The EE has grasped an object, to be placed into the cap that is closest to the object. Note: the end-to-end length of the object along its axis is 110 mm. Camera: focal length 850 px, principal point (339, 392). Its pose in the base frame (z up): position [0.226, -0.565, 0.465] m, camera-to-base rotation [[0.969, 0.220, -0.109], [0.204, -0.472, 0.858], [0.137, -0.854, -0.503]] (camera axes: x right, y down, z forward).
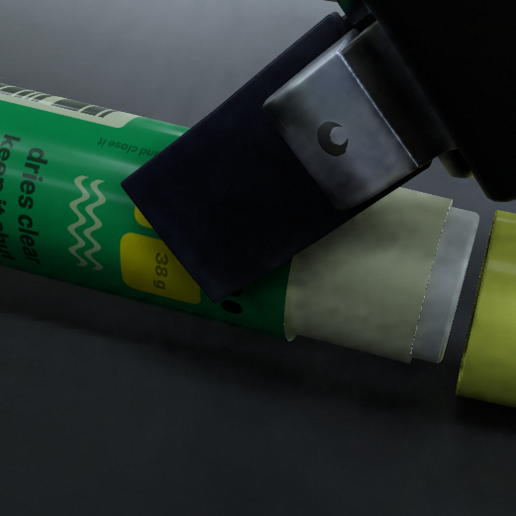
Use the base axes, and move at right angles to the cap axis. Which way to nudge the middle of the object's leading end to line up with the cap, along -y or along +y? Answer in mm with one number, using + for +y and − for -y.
1.6
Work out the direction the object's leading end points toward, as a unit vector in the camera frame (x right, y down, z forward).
[0.96, 0.26, -0.10]
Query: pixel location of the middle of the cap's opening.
(475, 303)
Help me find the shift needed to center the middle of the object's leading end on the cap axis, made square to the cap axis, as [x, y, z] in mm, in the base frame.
[0.0, 1.6, -2.5]
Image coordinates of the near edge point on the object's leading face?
(461, 289)
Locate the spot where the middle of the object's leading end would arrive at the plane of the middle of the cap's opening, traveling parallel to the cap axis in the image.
(477, 293)
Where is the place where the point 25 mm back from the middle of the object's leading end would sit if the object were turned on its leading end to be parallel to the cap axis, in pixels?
(310, 260)
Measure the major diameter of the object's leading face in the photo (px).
156 px
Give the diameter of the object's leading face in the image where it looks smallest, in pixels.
2 px
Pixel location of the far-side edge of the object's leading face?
(460, 290)
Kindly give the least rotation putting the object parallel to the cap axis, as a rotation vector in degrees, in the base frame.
[0, -3, 1]
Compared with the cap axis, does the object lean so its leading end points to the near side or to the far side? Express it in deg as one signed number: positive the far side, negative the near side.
0
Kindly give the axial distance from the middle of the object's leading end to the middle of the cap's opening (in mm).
2.8 mm
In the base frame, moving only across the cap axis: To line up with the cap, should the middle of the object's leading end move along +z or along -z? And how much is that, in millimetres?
-z, 2.5 mm
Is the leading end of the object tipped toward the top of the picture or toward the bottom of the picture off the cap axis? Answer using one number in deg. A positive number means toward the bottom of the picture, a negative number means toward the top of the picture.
3
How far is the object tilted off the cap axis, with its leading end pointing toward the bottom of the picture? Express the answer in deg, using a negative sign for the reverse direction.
3
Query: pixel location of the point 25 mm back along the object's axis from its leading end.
(312, 253)
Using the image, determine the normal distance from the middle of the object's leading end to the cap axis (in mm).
3.0 mm
